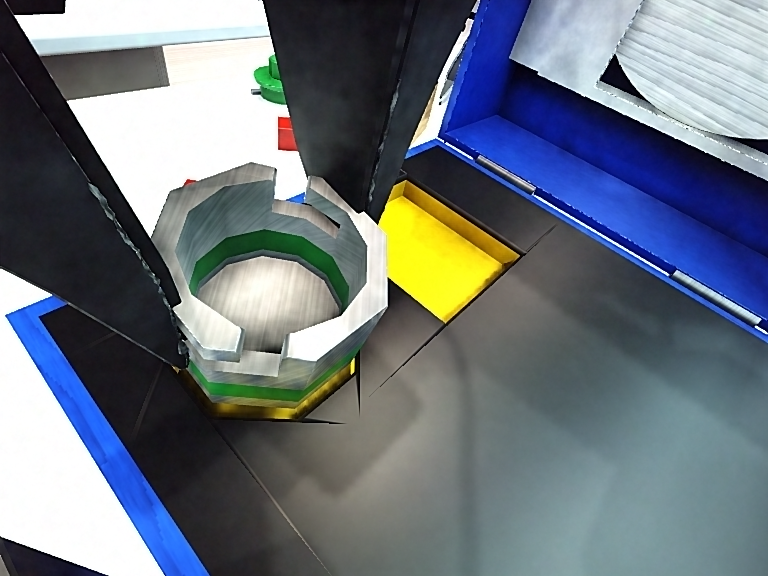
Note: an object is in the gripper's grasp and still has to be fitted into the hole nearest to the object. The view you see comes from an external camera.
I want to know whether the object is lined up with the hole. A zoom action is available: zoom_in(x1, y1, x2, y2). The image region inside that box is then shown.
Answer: zoom_in(130, 180, 440, 490)
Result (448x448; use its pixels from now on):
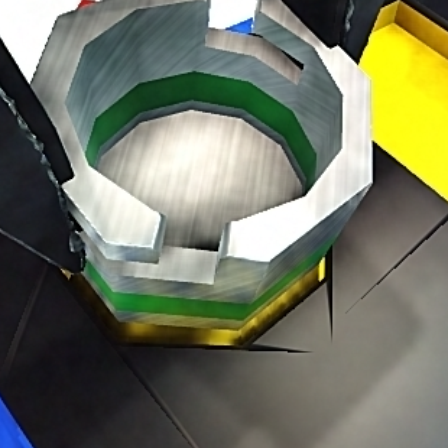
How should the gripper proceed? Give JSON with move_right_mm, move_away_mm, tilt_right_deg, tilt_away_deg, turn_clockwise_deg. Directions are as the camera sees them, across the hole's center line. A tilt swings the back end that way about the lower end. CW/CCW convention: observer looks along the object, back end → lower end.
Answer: {"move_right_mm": 0.3, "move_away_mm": 0.0, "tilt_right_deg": -5, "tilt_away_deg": 11, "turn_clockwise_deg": 0}
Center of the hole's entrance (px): (203,220)
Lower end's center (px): (201,203)
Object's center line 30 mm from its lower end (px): (216,98)
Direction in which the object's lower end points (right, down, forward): [-0.30, 0.51, 0.81]
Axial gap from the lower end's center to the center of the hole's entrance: 5 mm
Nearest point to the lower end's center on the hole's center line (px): (202,202)
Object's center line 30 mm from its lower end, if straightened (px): (193,65)
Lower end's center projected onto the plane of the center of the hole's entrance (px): (202,220)
